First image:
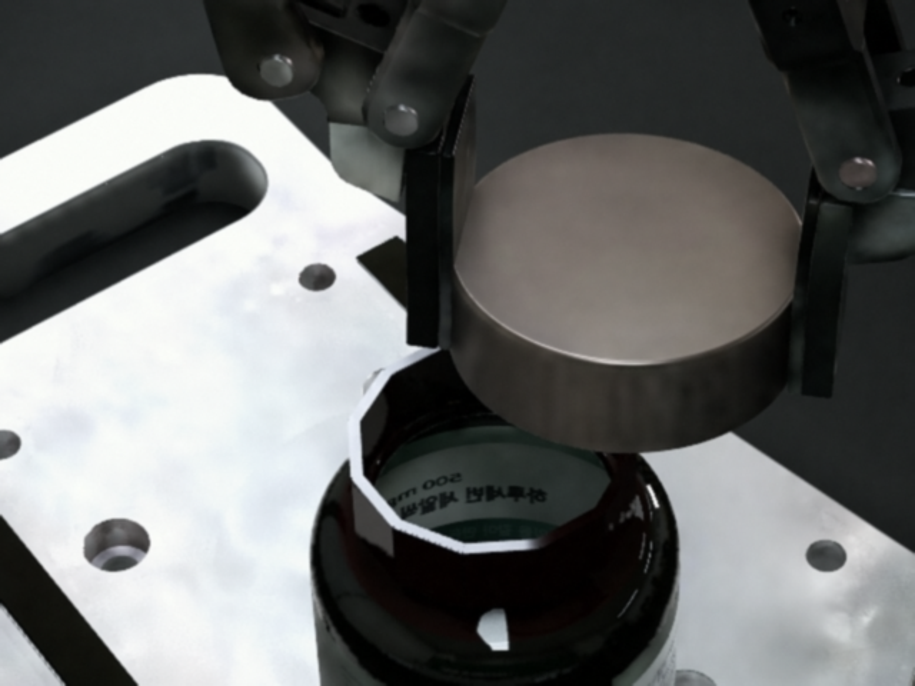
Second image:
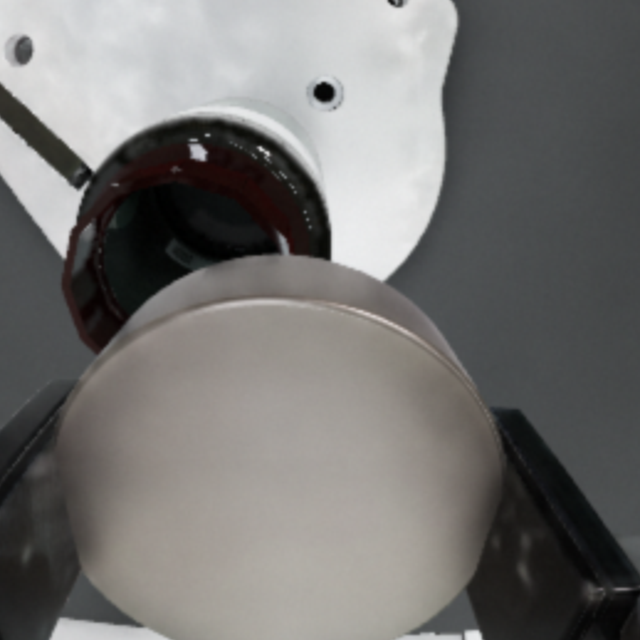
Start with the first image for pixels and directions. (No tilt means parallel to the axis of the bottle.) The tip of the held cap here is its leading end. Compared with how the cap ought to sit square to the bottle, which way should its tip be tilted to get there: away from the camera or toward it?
Away from the camera

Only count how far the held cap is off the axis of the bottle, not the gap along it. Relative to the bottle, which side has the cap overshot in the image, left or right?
Right

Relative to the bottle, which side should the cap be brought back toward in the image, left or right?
Left

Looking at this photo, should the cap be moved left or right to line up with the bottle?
It should be moved left.

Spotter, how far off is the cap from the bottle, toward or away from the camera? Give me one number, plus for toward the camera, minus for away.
+9.6 mm

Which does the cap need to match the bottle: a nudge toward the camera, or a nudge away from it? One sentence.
It needs a nudge away from the camera.

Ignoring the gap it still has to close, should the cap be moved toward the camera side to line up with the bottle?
No
